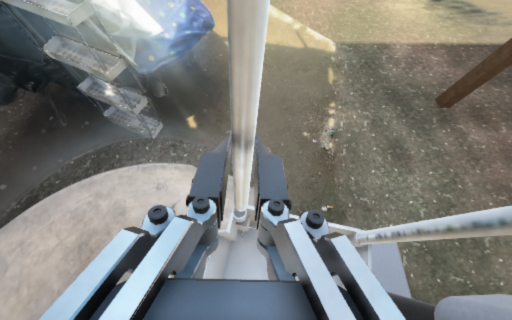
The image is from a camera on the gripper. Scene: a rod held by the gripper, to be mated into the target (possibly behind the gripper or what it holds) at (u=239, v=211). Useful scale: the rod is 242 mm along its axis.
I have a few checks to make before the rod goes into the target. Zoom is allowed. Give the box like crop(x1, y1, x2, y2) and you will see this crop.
crop(180, 150, 280, 250)
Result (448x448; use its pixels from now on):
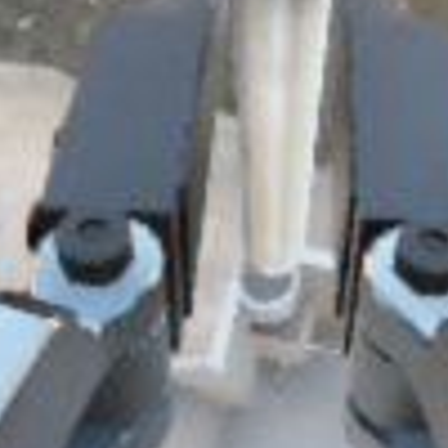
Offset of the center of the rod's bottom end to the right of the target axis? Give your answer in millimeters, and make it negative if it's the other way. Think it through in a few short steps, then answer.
Lower end at (272, 248), target at (265, 275)
Gap along the axis ≈ 36.7 mm
Pushed straight in, it lands at (274, 275)
Its miss has a component of 9.1 px to the right
Scale that way ≈ 3.66 px/mm
Offset = 9.1 / 3.66 = 2.5 mm
Answer: 2.5
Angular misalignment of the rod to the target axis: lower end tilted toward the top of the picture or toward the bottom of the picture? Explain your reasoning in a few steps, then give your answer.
Lower end at (272, 248)
50 mm back along its center line: (275, 156)
If it were straight, that would be at (268, 196)
The difference has a component of 41.3 px toward the top of the picture
At about 5.05 px/mm, that's 41.3 / 5.05 = 8.2 mm
Its tail end leans asin(8.2 / 50) = 9° that way, so its lower end points toward the bottom of the picture
Answer: Down
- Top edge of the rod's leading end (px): (273, 220)
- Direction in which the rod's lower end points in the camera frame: [-0.07, 0.54, 0.84]
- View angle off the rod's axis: 21°
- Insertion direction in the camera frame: [-0.05, 0.40, 0.92]
